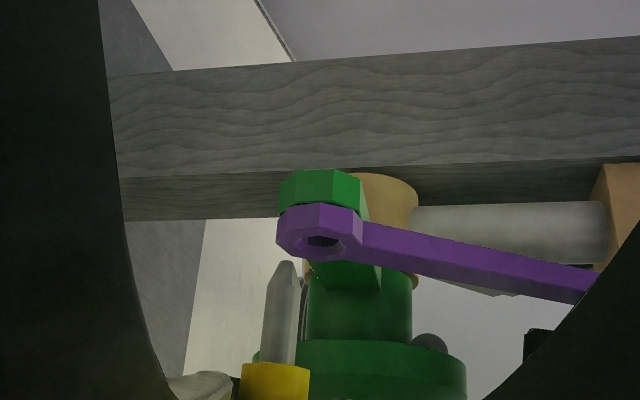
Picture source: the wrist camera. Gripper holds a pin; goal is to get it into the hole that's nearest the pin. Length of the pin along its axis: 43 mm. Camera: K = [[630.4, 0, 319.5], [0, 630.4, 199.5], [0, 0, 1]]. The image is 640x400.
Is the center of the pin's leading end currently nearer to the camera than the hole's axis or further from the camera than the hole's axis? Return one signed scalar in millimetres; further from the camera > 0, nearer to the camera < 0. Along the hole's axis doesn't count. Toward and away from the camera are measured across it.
-2.4

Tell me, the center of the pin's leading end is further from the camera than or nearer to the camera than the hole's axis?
Nearer

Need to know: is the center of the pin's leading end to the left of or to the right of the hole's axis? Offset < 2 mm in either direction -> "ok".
Left

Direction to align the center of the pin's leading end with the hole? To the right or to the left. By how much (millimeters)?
Right, 6.8 mm

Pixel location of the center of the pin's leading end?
(286, 261)

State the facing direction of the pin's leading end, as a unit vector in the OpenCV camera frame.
[0.08, -0.91, 0.42]

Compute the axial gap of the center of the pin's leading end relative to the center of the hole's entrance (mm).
5.0 mm

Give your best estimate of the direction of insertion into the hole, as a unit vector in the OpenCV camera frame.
[0.06, -0.90, 0.44]

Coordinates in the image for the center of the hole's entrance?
(319, 245)

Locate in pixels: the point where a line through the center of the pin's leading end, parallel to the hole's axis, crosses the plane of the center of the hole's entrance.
(288, 239)
